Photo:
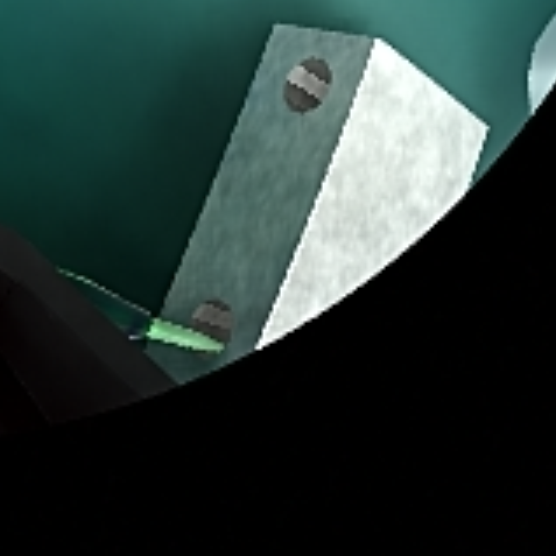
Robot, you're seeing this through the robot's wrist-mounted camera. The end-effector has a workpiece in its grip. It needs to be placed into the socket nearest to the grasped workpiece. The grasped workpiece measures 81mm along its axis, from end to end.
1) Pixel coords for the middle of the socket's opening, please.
(210, 328)
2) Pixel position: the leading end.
(219, 347)
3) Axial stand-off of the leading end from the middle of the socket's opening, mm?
2 mm
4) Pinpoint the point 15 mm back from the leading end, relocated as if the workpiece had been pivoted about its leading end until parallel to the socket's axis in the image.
(134, 319)
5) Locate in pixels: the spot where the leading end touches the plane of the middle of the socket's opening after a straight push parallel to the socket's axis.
(232, 351)
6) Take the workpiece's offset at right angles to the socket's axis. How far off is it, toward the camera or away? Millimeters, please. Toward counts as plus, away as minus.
+5 mm
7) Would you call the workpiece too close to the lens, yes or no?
Yes
